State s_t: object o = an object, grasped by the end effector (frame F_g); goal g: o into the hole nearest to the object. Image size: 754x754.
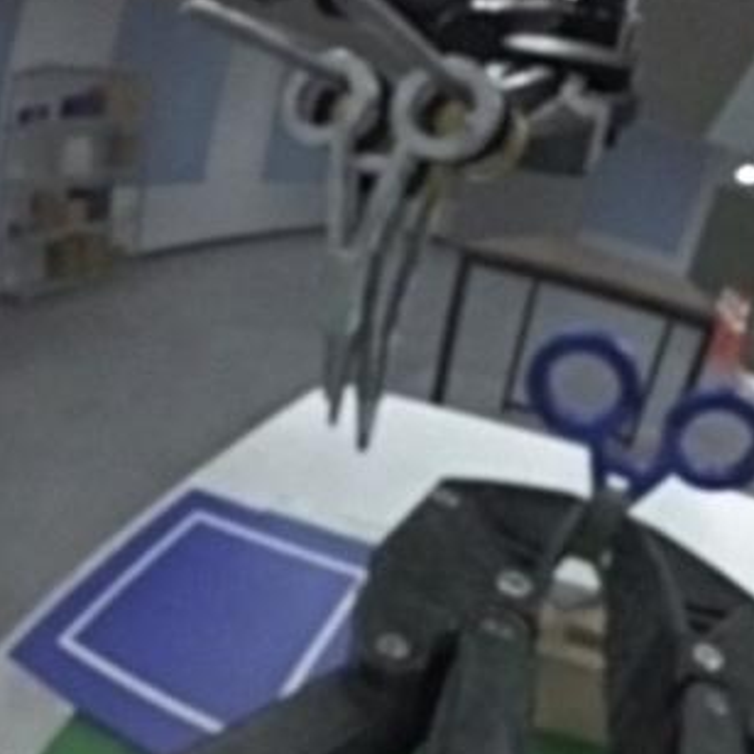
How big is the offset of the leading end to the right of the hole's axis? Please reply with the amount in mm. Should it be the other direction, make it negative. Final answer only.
-18.0
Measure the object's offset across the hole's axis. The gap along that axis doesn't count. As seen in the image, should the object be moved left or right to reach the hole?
Right
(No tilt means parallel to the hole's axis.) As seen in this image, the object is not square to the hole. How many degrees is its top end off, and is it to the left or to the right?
5.9 degrees, to the right
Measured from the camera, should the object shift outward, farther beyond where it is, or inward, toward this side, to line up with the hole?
Inward
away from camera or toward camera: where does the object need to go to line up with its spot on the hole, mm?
toward camera, 4.4 mm
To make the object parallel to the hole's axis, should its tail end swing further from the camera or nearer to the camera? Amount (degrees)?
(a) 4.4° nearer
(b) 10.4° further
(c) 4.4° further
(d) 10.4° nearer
c
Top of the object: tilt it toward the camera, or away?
Away
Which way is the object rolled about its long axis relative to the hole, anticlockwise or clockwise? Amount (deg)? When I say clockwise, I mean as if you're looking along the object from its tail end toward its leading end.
1.0° clockwise
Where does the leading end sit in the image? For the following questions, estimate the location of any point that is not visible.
[559, 606]
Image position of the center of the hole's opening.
[609, 644]
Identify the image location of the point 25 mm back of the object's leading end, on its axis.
[587, 547]
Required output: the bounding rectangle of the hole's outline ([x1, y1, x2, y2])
[563, 623, 652, 666]
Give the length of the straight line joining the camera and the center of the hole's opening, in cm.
16.9 cm
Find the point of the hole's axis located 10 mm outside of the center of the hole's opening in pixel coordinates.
[618, 621]
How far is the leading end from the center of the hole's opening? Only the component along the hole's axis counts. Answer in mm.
3.7 mm
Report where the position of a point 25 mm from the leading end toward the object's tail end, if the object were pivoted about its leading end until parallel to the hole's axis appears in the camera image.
[580, 540]
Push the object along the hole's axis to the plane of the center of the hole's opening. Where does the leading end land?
[556, 615]
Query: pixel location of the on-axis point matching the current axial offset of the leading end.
[612, 636]
